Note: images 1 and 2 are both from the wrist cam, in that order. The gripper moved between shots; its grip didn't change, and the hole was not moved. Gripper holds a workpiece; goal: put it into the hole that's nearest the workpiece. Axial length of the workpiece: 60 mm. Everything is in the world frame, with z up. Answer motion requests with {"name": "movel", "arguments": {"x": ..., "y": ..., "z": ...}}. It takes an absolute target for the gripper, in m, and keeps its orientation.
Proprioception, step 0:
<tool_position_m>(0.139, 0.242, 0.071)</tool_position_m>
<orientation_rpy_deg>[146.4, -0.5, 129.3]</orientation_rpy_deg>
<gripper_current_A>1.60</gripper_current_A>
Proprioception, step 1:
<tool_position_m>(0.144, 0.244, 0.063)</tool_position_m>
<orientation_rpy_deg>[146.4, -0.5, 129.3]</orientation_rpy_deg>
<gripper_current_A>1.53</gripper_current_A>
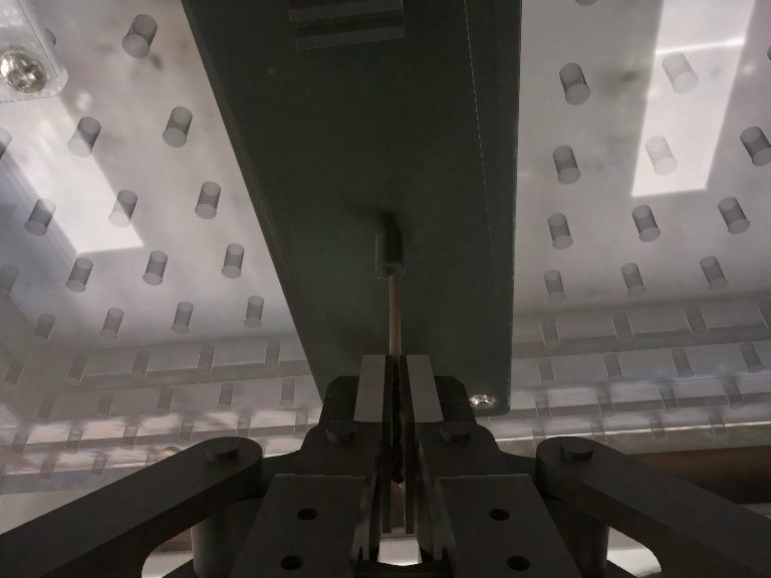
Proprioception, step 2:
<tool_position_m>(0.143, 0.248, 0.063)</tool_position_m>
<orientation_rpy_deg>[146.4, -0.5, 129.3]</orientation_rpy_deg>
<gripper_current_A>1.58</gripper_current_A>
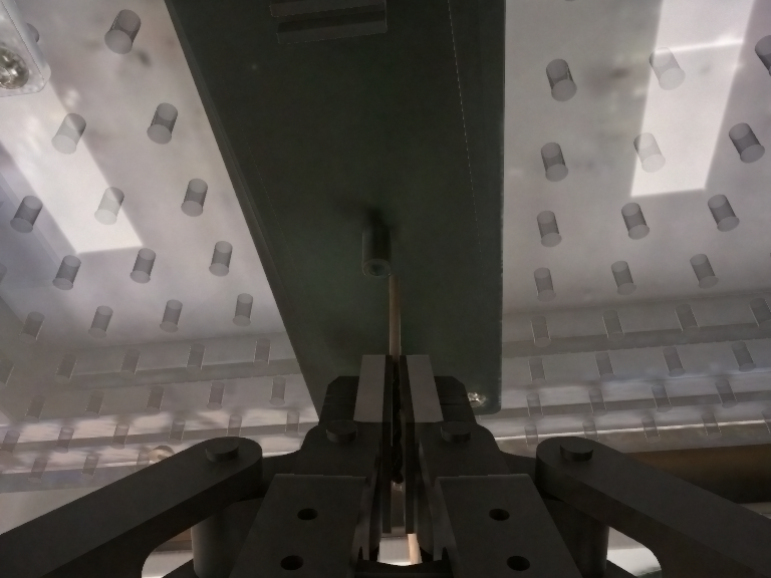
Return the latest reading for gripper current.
1.58 A
